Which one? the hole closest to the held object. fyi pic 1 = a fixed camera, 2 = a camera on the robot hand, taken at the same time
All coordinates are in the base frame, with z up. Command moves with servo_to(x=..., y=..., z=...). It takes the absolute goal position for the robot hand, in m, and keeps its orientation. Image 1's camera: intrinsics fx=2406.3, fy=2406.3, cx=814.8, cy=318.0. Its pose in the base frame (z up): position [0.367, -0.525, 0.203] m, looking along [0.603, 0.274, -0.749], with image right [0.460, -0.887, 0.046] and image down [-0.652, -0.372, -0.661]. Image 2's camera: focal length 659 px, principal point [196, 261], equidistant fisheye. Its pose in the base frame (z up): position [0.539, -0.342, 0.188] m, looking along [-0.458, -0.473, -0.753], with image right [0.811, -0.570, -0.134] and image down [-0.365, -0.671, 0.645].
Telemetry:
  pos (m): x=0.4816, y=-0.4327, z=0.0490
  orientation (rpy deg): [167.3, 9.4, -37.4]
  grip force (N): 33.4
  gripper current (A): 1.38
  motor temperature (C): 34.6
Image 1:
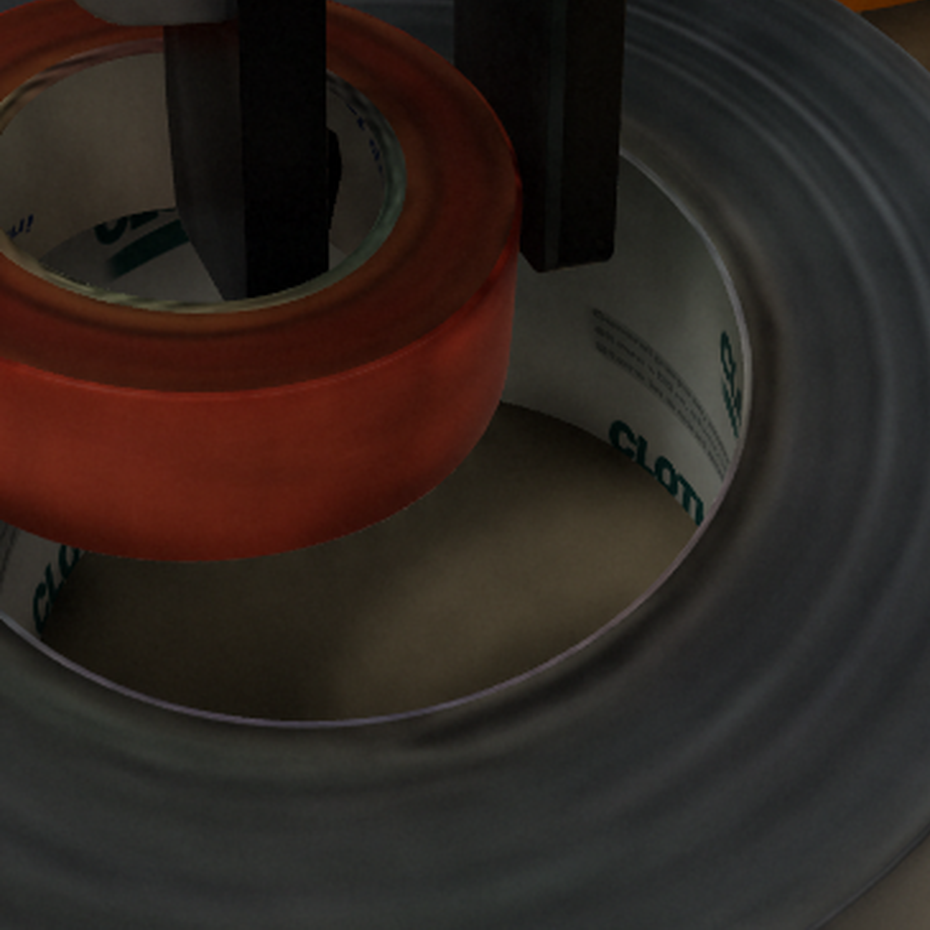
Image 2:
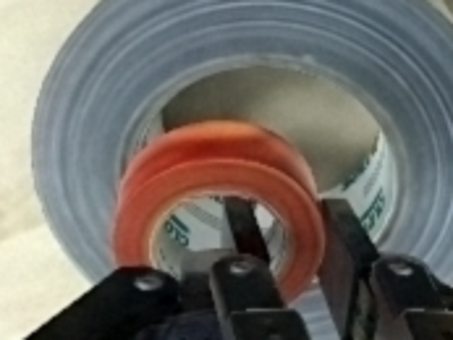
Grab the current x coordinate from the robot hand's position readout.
0.4816 m
